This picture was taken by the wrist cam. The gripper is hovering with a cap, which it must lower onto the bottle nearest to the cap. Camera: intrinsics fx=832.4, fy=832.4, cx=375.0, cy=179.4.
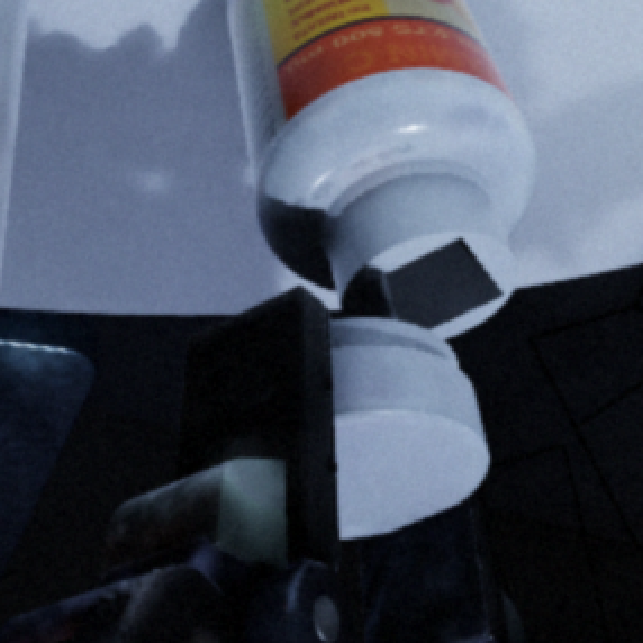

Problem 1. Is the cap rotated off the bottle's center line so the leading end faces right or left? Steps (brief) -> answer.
Leading end at [346, 386]
10 mm back along its center line: [353, 443]
If it were straight, that would be at [358, 443]
The difference has a component of 4.9 px left
At about 6.55 px/mm, that's 4.9 / 6.55 = 0.7 mm
Its tail end leans asin(0.7 / 10) = 4° that way, so its leading end points right
So: Right
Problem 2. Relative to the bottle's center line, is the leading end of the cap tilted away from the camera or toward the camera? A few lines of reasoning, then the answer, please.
If it were straight, the cap would be seen about 60° from end-on
It's seen about 58° from end-on
Its tail end leans 60 - 58 = 2° toward the camera, so its leading end points away from the camera
So: Away
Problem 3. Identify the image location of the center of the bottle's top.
[430, 292]
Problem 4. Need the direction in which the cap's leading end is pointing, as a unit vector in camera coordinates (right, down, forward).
[-0.13, -0.70, 0.71]
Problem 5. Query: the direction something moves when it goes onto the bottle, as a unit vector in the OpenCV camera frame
[-0.20, -0.70, 0.68]
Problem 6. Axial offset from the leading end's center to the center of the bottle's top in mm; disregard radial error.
14.9 mm
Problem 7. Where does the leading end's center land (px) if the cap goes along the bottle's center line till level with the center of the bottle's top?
[331, 311]
